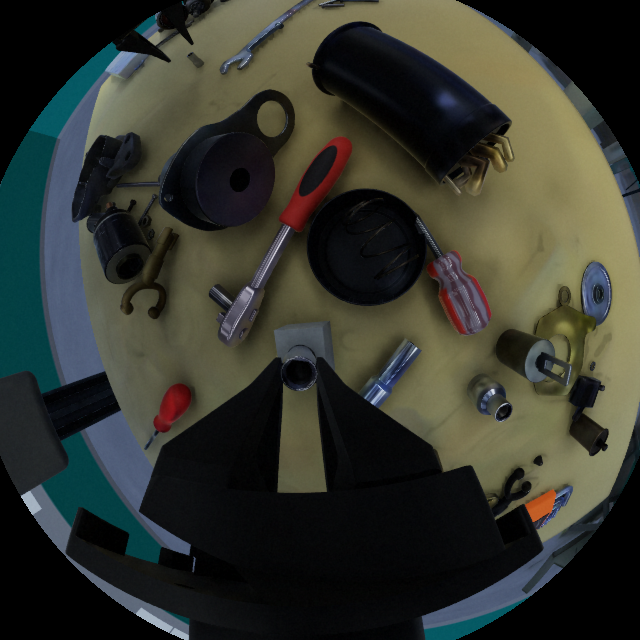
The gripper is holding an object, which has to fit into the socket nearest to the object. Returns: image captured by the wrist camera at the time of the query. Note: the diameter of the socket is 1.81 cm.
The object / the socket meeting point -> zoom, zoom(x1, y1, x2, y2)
zoom(250, 310, 350, 410)
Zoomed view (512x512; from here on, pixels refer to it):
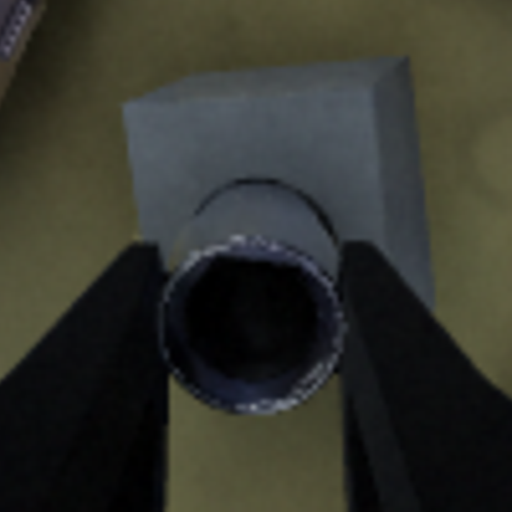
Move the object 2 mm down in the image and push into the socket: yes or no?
No. Swing the object's back end 15 degrees left, pivoting on its leading end. Then make that move, and push it straight in.
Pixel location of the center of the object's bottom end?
(258, 245)
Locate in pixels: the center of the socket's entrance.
(262, 256)
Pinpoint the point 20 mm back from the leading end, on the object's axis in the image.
(251, 310)
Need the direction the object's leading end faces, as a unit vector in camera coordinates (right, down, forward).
[-0.05, -0.15, 0.99]
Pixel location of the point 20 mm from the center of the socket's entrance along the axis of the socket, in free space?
(203, 315)
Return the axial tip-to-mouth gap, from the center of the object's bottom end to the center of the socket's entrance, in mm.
3 mm
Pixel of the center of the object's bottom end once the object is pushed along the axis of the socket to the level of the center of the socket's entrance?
(265, 238)
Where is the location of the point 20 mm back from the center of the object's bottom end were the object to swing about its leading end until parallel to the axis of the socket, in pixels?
(197, 304)
